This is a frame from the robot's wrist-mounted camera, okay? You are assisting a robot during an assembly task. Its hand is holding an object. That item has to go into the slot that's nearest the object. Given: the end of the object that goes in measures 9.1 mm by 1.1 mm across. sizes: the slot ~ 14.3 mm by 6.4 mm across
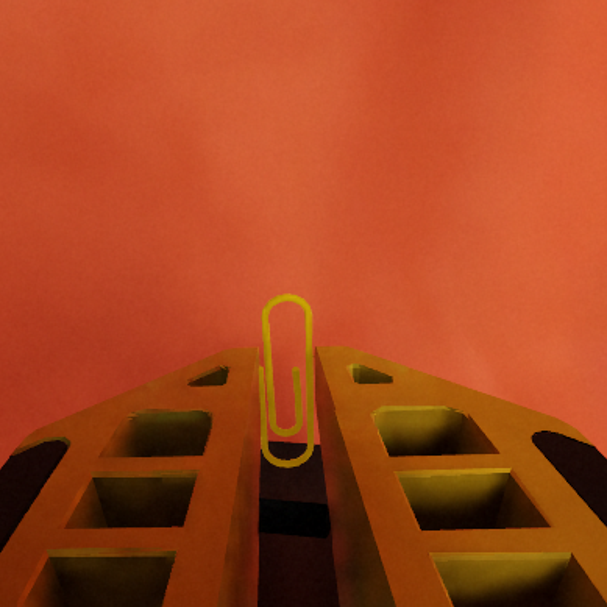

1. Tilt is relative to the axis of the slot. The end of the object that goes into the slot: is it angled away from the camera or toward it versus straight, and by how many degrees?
Toward the camera, 8°
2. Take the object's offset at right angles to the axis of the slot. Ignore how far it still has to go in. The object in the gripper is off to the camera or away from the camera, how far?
Away from the camera, 2 mm.
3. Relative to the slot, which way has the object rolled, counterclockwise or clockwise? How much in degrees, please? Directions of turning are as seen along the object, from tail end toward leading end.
Counterclockwise, 9 degrees
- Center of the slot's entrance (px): [291, 517]
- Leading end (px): [288, 466]
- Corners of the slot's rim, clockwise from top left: [254, 497], [331, 504], [331, 539], [250, 531]
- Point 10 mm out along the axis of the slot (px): [289, 484]
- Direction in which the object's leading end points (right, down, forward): [0.07, 0.91, 0.41]
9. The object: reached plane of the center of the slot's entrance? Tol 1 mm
No
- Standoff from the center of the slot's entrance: 12 mm
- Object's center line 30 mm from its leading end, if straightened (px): [281, 340]
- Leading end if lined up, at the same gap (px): [289, 476]
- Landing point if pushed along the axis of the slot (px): [290, 507]
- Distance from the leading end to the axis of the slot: 2 mm
